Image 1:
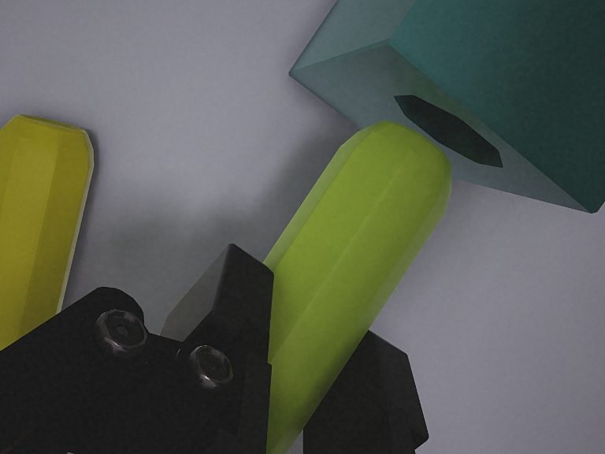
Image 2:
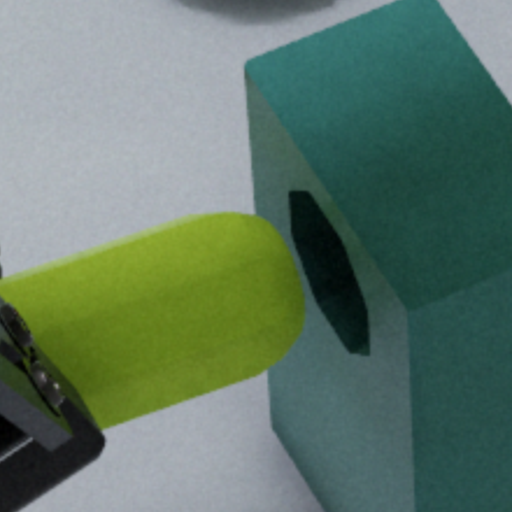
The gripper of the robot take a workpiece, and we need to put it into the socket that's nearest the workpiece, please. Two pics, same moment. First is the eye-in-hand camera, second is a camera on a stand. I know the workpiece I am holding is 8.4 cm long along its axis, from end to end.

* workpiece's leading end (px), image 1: [415, 144]
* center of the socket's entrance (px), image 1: [447, 131]
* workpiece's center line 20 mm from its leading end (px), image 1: [347, 246]
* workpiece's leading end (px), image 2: [280, 275]
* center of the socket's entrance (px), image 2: [329, 272]
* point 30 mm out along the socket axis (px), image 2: [85, 373]
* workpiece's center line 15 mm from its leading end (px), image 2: [158, 317]
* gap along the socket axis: 5 mm
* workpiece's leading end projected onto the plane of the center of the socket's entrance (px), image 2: [317, 259]
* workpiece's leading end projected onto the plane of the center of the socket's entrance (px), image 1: [431, 120]

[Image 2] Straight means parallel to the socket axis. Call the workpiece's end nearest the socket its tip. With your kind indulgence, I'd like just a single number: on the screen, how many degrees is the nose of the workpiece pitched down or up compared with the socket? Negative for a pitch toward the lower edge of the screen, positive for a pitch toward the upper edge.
-3°

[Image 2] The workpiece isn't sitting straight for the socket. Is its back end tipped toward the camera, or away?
Toward

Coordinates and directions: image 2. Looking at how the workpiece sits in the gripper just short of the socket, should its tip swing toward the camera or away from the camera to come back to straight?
Its tip should swing 3° toward the camera.

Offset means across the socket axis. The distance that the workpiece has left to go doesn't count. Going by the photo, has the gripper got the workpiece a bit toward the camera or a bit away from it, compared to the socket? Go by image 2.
A bit away from the camera, 3 mm.

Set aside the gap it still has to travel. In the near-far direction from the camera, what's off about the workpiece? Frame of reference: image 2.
It's too far from the camera.
